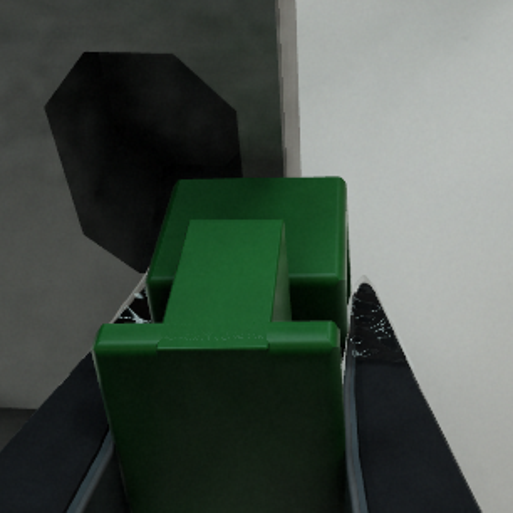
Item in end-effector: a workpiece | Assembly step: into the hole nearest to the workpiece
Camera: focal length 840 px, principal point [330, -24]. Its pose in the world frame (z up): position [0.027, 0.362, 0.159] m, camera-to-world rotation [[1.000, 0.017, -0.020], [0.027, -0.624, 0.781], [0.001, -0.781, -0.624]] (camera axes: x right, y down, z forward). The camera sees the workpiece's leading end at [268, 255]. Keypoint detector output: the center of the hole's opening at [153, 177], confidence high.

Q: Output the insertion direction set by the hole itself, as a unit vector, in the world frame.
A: [0.00, 1.00, 0.00]
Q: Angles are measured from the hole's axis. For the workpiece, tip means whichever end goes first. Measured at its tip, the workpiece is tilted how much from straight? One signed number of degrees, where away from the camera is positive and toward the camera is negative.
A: +13°
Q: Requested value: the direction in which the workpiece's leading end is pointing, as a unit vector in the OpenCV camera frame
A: [0.03, -0.43, 0.90]
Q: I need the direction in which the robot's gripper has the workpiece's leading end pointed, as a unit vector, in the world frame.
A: [0.00, 0.97, -0.23]
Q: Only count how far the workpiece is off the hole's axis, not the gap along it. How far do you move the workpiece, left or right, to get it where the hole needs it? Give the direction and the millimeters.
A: 16.6 mm left
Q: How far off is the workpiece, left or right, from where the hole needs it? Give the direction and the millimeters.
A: 16.6 mm right
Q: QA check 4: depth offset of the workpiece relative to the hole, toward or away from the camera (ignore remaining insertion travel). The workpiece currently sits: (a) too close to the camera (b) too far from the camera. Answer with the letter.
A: b
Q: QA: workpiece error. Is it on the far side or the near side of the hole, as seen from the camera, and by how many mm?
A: Far side, 6.3 mm
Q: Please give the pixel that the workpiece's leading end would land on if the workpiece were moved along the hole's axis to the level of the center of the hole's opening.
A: [271, 221]
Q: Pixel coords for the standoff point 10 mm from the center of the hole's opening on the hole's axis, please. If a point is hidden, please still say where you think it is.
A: [138, 243]
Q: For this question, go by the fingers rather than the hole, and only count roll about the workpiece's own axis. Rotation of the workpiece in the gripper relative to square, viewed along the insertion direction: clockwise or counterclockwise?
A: Counterclockwise
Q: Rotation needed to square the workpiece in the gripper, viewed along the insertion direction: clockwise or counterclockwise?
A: Clockwise
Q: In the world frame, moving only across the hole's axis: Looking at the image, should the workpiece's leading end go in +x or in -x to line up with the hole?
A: -x
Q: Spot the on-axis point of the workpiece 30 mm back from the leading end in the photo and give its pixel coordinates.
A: [240, 470]
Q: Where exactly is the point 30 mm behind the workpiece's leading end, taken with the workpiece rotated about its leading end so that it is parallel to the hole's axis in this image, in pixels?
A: [244, 505]
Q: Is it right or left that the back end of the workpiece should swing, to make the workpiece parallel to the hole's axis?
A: Right
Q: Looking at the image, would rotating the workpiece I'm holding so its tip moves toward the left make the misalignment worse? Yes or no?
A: No
